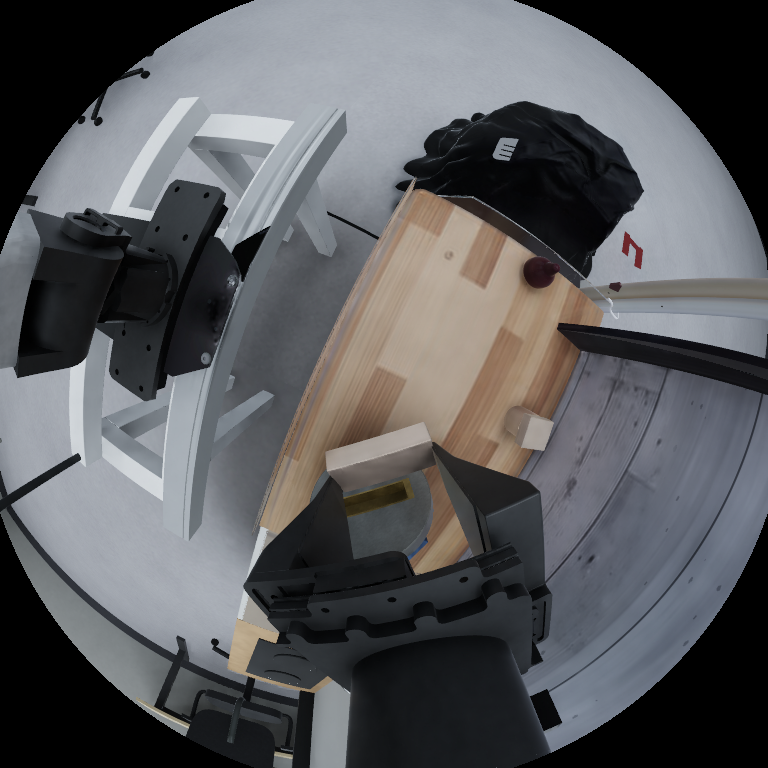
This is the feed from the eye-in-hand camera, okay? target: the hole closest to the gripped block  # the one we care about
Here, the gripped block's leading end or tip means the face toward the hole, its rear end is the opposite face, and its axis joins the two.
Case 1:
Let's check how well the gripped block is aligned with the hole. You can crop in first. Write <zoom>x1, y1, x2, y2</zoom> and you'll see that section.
<zoom>260, 340, 470, 550</zoom>
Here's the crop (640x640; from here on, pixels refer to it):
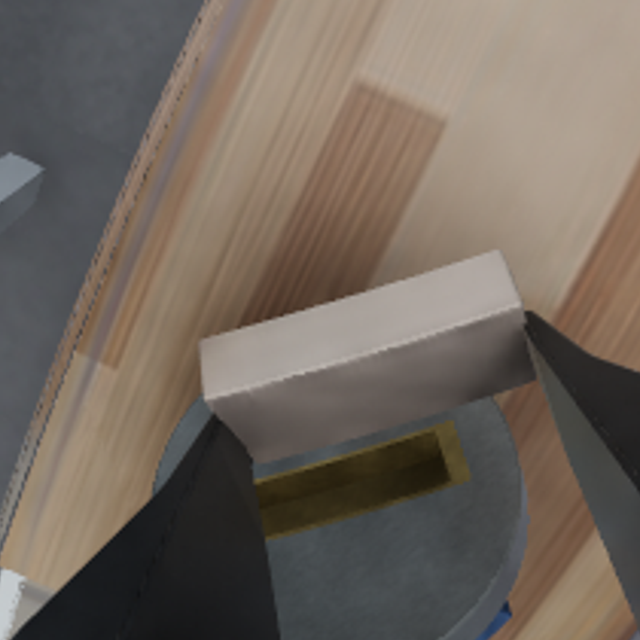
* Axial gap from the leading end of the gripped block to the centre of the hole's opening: 37.4 mm
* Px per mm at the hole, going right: 4.0
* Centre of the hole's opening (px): (325, 492)

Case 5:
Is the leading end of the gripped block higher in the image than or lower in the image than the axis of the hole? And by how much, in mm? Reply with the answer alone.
Higher, 5.9 mm

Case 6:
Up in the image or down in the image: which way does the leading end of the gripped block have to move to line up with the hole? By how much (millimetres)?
Down, 5.9 mm

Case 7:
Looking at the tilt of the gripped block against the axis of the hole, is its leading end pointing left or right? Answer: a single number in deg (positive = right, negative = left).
+1
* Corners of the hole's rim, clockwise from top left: (207, 496), (435, 429), (451, 482), (215, 549)
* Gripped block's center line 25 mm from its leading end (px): (358, 335)

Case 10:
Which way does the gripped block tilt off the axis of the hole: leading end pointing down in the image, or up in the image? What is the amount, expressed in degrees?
Down, 3°

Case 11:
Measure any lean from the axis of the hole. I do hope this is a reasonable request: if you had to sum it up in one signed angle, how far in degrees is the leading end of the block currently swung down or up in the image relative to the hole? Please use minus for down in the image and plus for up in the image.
-3°
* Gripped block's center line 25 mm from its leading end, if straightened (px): (359, 341)

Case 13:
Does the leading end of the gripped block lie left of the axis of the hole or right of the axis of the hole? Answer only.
Right

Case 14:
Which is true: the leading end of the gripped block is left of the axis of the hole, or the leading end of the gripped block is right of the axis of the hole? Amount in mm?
Right, 24.0 mm
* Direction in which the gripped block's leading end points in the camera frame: [0.23, 0.71, 0.67]
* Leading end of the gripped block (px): (389, 399)
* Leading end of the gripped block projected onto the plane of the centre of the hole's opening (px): (422, 462)
